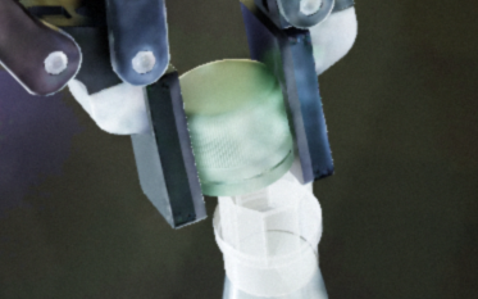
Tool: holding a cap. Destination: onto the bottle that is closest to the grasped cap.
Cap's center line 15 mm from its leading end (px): [225, 107]
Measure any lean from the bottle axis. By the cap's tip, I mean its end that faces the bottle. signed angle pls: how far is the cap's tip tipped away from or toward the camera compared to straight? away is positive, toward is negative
-13.1°
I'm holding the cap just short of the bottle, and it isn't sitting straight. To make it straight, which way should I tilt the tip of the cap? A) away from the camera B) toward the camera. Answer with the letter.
A
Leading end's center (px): [238, 165]
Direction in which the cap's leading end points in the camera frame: [0.20, 0.83, 0.51]
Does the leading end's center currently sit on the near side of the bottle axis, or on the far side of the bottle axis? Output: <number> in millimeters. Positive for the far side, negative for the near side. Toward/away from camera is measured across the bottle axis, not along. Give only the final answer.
-3.4
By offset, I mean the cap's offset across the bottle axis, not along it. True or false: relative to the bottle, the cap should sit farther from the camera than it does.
True
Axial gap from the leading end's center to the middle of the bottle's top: 9.7 mm
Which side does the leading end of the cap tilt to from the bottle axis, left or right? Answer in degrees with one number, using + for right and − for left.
5.4
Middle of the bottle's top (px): [264, 183]
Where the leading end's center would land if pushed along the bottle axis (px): [241, 196]
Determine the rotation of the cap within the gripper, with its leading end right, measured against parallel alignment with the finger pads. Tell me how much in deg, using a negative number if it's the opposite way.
0.9
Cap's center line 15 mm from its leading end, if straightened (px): [233, 115]
